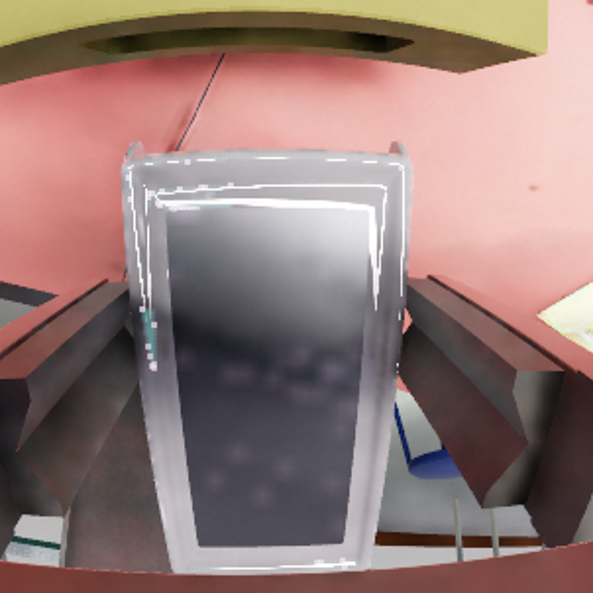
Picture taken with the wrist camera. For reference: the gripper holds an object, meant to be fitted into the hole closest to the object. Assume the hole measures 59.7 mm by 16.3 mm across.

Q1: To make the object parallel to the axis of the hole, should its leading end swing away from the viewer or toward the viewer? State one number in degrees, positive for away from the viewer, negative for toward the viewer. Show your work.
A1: If it were straight, the object would be seen about 89° from end-on
It's seen about 83° from end-on
Its tail end leans 89 - 83 = 6° toward the viewer, so its leading end points away from the viewer
Answer: -6
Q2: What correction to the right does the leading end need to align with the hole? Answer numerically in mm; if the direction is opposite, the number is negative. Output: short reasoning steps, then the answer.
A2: Leading end at [267, 134], hole at [245, 36]
Gap along the axis ≈ 19.5 mm
Pushed straight in, it lands at [269, 45]
Its miss has a component of 23.9 px to the right
Scale that way ≈ 5.25 px/mm
Offset = 23.9 / 5.25 = 4.6 mm
Answer: -4.6
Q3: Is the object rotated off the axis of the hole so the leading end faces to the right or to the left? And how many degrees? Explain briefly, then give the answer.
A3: Leading end at [267, 134]
50 mm back along its center line: [268, 359]
If it were straight, that would be at [264, 350]
The difference has a component of 3.7 px to the right
At about 4.27 px/mm, that's 3.7 / 4.27 = 0.9 mm
Its tail end leans asin(0.9 / 50) = 1° that way, so its leading end points to the left
Answer: 1 deg left
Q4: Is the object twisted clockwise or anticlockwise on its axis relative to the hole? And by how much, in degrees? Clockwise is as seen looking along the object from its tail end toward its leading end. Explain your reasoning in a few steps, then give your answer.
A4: Across its leading end, its midline runs from [132, 142] to [400, 140]
Matched to the hole, that would run from [133, 142] to [401, 140]
So it's rolled about 1° clockwise
Answer: 1 deg clockwise
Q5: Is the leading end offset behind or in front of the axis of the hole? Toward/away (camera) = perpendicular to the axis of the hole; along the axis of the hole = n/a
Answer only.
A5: behind
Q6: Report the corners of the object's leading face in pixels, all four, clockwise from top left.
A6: [130, 141], [404, 139], [398, 141], [136, 143]
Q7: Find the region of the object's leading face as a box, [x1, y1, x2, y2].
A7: [130, 139, 404, 143]
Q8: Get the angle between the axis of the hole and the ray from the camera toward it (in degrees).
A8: 77
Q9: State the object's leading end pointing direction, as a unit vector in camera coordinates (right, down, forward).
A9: [0.00, -0.89, -0.45]
